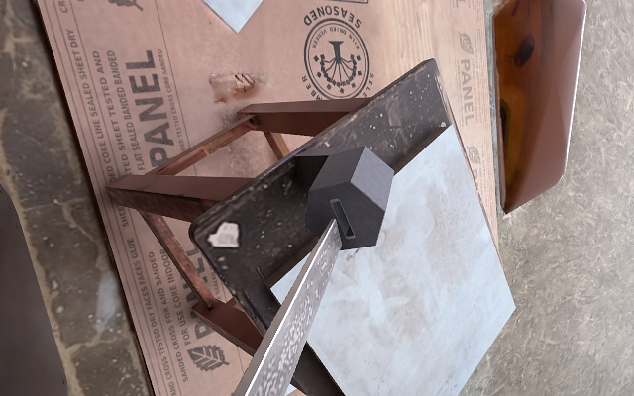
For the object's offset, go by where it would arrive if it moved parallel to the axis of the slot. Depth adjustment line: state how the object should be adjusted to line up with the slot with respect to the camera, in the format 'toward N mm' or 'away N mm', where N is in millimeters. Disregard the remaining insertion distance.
toward 6 mm
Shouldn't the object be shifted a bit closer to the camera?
Yes
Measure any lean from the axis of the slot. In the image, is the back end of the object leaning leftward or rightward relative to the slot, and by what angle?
Leftward, 3°
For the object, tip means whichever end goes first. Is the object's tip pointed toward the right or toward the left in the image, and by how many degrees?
Toward the right, 3°
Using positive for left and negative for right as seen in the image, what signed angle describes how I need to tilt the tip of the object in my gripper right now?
3°
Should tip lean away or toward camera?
away
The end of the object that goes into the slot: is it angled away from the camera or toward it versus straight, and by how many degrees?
Toward the camera, 4°
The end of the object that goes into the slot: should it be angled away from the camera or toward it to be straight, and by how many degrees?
Away from the camera, 4°
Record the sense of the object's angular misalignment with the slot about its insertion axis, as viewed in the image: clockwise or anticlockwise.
clockwise
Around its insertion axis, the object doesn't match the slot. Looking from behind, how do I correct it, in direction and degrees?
Counter-clockwise by 11°
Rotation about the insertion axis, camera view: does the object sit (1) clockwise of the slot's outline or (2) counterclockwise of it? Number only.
1
